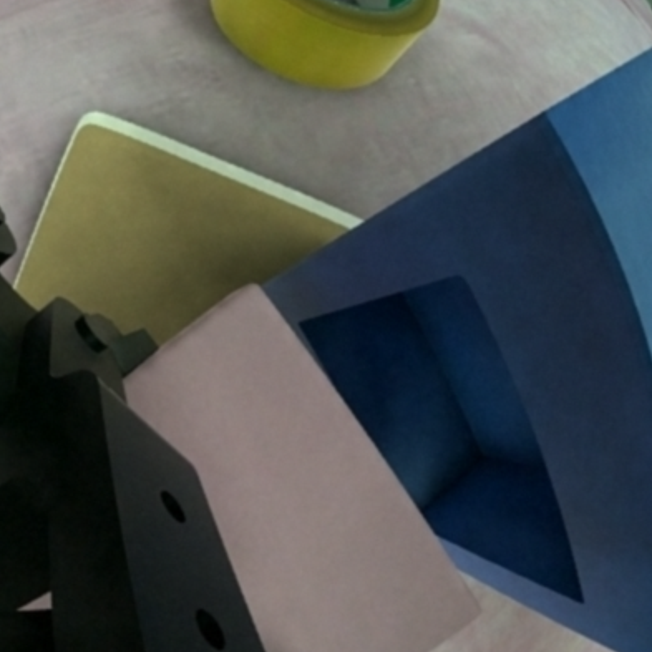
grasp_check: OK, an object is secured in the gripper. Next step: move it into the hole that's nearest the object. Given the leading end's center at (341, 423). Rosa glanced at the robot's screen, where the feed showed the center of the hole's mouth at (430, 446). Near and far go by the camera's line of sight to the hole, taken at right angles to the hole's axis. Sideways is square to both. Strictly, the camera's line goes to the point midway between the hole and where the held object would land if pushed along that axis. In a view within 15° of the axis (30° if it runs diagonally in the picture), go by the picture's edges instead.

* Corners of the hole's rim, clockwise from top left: (296, 321), (462, 273), (585, 605), (409, 522)
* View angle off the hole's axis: 66°
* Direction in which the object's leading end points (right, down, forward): [0.79, -0.61, -0.06]
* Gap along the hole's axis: 15 mm
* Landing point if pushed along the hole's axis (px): (394, 382)
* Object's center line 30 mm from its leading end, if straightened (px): (219, 509)
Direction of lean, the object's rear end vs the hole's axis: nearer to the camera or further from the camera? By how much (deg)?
Further, 14°
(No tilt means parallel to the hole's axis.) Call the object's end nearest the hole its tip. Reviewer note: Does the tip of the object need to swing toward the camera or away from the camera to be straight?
The tip needs to swing 14° away from the camera.
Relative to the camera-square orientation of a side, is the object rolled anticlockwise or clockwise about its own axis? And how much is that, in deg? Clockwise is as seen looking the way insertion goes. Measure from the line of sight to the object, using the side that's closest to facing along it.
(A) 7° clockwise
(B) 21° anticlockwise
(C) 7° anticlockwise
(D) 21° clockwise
D
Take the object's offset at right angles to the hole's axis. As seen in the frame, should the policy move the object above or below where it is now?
Below
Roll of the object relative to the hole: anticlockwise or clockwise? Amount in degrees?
Clockwise, 1°
